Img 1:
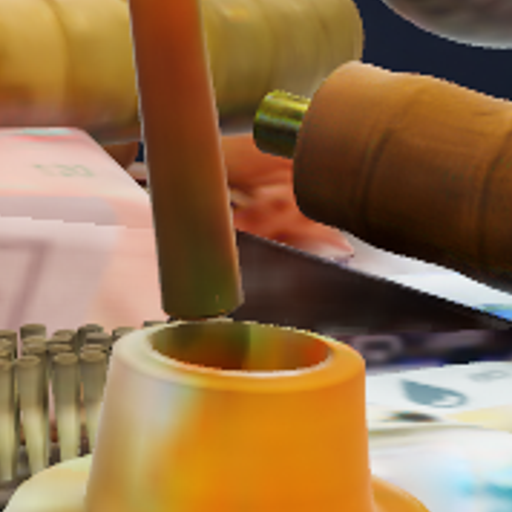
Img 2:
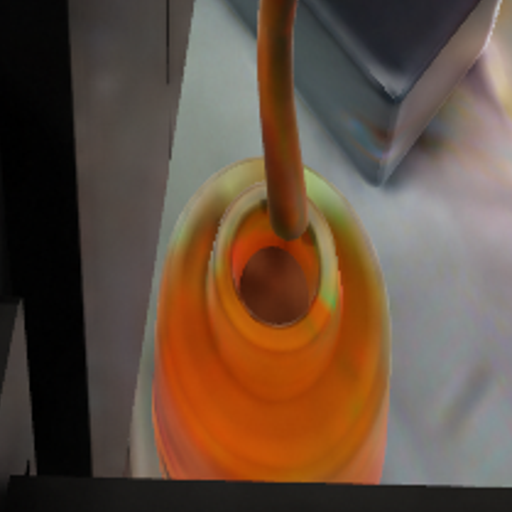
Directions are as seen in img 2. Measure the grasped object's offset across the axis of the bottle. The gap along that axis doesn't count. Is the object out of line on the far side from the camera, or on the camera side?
On the far side from the camera, 5.0 mm.
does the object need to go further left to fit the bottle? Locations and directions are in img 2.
yes
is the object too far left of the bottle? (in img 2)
no
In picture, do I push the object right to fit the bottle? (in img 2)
No
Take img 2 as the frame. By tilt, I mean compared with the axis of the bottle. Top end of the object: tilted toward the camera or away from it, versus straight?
Away
